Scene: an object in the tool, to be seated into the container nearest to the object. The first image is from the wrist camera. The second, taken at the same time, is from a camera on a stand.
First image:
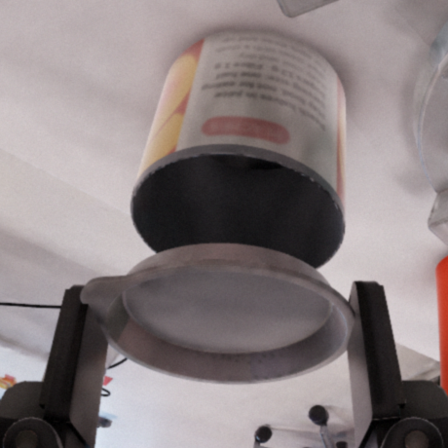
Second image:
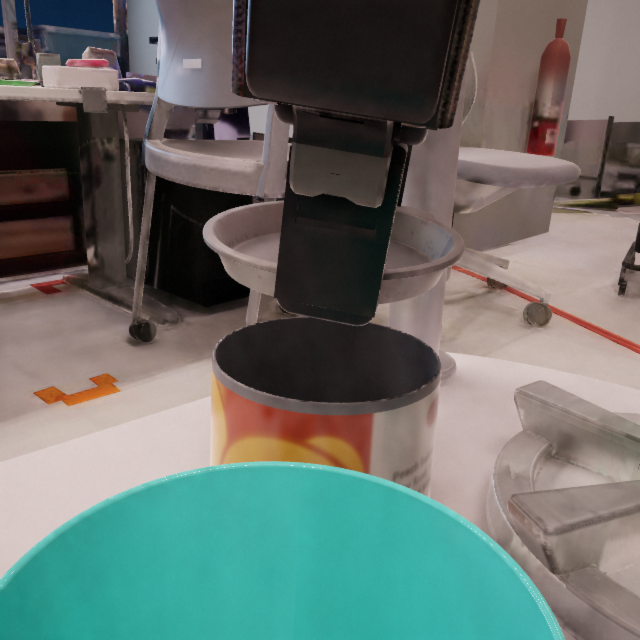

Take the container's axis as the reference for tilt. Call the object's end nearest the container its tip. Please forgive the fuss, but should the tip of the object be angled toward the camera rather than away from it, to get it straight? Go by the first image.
Yes
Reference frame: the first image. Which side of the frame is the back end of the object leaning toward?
Right
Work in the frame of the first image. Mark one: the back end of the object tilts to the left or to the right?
right
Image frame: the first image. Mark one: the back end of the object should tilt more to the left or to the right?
left
